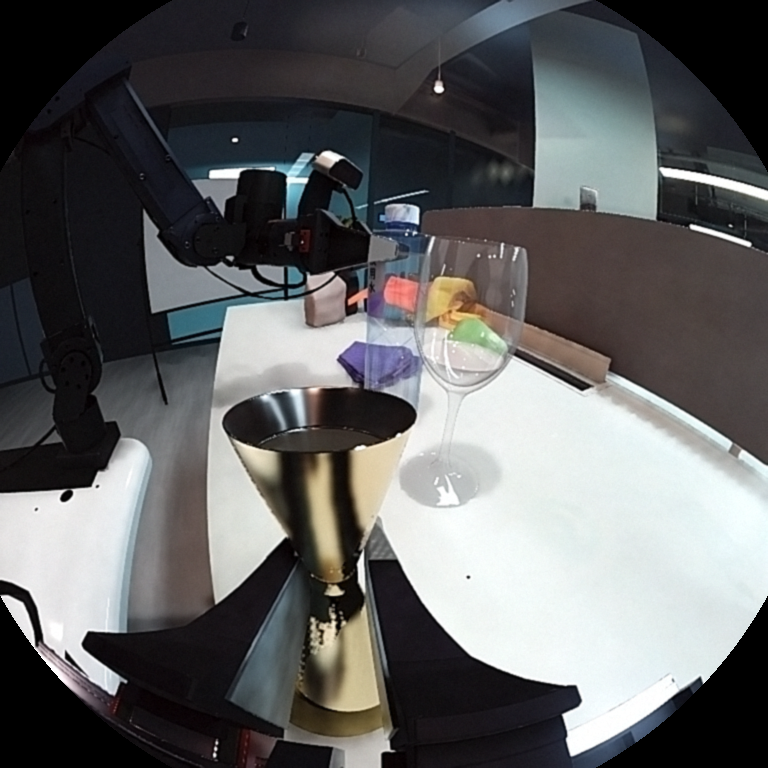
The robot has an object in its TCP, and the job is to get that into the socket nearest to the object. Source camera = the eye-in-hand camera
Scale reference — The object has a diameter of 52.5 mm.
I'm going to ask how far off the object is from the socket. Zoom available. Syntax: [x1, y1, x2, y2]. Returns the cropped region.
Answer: [160, 308, 620, 768]
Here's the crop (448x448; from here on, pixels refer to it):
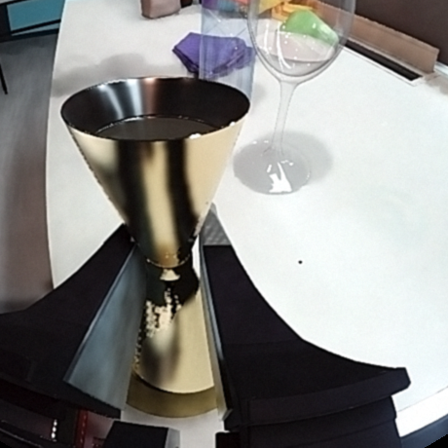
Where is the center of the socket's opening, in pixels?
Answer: [171, 347]
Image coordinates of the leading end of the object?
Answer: [182, 345]
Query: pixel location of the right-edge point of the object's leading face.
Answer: [239, 345]
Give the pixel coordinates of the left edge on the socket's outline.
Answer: [120, 340]
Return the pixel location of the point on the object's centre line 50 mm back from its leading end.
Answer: [173, 292]
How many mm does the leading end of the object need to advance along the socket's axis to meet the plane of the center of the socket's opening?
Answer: Can't tell exactly from nearly end-on: roughly 5 to 23 mm. A side view would help.
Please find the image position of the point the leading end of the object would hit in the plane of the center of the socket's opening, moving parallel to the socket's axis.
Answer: [183, 350]
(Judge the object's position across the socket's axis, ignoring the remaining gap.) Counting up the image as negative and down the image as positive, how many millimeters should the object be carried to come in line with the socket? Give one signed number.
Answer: -1 mm
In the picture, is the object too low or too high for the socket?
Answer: It's too low in the picture.
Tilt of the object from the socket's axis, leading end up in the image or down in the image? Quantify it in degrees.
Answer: down, 12°
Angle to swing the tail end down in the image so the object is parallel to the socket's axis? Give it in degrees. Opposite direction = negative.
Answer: 12
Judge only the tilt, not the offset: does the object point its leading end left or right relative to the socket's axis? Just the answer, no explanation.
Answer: right
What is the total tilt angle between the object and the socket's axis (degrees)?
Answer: 13°
